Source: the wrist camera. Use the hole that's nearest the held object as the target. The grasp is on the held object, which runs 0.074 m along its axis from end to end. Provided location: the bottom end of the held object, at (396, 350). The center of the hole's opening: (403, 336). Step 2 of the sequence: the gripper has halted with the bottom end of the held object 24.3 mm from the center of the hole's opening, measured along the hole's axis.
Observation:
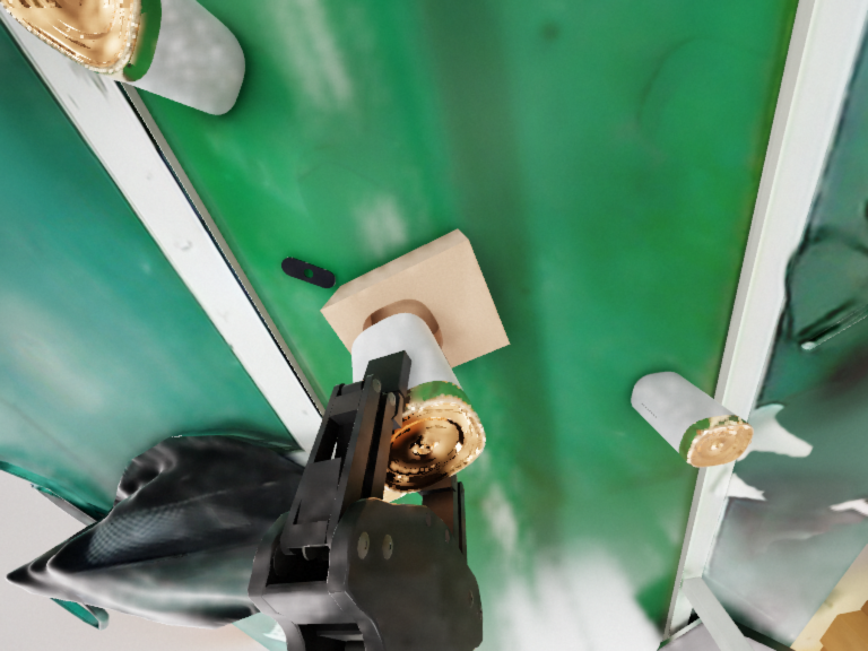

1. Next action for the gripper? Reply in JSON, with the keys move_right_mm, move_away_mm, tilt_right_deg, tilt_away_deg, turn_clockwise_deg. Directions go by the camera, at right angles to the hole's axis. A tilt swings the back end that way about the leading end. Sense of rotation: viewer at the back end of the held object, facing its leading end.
{"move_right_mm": 3.3, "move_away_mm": 2.6, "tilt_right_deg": -14, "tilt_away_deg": -1, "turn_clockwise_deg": 0}
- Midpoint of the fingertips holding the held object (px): (416, 403)
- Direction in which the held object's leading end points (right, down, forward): [-0.27, -0.47, 0.84]
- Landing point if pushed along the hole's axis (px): (399, 332)
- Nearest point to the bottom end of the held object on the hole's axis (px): (401, 354)
